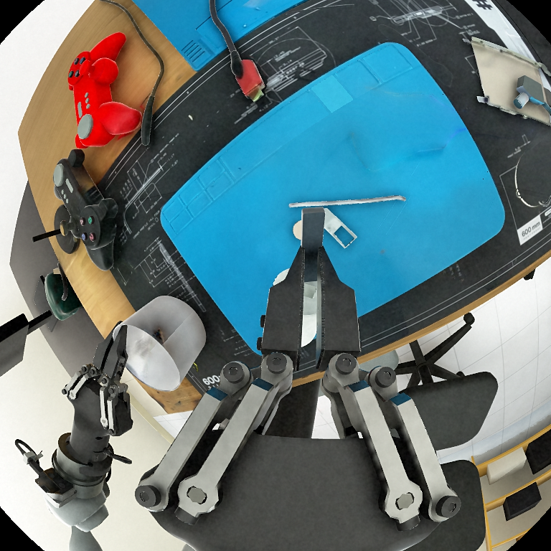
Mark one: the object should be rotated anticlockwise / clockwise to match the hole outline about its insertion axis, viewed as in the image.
clockwise
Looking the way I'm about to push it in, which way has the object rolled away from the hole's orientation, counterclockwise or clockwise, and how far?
Counterclockwise, 21°.
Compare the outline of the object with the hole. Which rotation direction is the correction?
Clockwise
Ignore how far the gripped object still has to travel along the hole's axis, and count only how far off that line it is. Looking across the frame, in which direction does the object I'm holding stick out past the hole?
To the right.
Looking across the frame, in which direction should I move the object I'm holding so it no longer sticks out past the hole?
To the left.
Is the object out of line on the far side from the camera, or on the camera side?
On the far side from the camera, 3.6 mm.
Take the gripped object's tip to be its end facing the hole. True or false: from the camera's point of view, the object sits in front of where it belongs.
False
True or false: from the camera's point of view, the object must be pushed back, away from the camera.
False
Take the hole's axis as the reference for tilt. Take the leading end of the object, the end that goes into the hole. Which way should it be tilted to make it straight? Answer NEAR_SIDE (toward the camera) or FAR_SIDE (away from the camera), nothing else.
NEAR_SIDE
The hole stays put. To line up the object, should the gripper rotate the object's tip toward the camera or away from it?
Rotate the tip 3° toward the camera.
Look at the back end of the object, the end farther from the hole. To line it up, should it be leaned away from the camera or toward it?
Away
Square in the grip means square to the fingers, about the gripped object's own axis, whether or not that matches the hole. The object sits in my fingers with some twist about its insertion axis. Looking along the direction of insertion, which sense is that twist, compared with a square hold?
Counterclockwise
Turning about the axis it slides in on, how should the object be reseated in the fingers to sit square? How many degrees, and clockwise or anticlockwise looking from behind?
8 degrees clockwise
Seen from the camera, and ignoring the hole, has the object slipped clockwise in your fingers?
No
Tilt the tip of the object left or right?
Left
